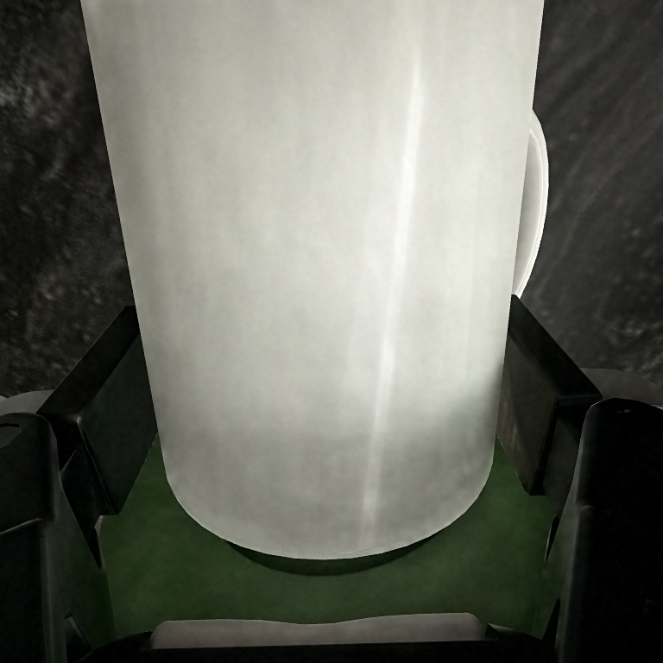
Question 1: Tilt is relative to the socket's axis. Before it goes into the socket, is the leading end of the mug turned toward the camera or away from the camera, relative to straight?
toward
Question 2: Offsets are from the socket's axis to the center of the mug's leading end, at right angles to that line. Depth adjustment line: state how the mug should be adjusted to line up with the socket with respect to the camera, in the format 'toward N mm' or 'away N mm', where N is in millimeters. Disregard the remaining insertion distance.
away 12 mm
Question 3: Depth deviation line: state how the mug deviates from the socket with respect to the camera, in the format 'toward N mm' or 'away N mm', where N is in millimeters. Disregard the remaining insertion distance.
toward 12 mm
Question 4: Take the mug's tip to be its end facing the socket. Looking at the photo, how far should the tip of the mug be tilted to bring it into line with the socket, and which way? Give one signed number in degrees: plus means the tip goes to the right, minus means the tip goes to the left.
11°
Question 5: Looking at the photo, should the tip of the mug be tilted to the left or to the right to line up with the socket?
To the right.
